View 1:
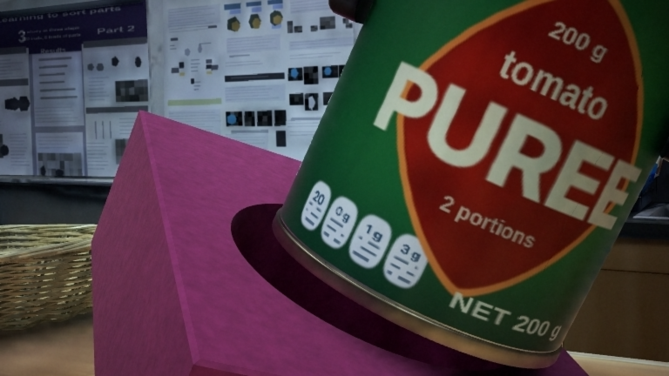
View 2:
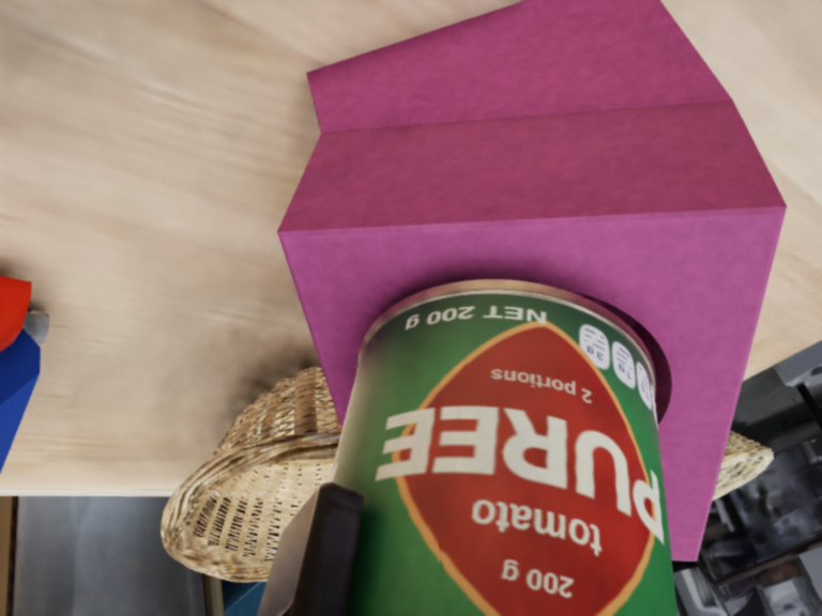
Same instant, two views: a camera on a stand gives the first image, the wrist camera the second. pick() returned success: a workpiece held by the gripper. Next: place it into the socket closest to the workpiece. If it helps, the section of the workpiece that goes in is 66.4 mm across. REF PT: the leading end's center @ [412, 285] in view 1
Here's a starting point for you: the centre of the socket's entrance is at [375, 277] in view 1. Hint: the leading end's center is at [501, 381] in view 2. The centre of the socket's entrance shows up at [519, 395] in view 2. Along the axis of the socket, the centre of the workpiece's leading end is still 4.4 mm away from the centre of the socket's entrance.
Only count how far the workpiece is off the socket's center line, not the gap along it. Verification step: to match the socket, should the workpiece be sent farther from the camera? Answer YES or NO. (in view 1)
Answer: YES

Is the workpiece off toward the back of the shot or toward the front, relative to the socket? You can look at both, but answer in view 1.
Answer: Toward the front

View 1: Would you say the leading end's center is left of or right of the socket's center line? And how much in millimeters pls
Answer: 8.0 mm right

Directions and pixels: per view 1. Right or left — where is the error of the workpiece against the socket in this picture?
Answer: Right

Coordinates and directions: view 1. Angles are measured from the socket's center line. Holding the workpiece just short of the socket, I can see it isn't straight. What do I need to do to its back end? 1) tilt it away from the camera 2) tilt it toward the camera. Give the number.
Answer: 2

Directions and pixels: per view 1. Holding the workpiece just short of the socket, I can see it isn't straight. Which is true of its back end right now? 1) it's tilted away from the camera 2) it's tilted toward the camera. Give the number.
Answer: 1
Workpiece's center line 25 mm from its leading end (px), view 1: [462, 181]
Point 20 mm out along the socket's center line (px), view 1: [412, 199]
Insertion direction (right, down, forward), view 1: [-0.39, 0.88, 0.26]
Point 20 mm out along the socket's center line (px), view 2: [519, 464]
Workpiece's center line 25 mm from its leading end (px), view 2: [494, 479]
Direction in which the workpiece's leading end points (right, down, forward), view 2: [0.15, -0.73, 0.67]
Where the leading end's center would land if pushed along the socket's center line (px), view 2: [502, 367]
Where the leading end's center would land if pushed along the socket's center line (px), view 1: [404, 302]
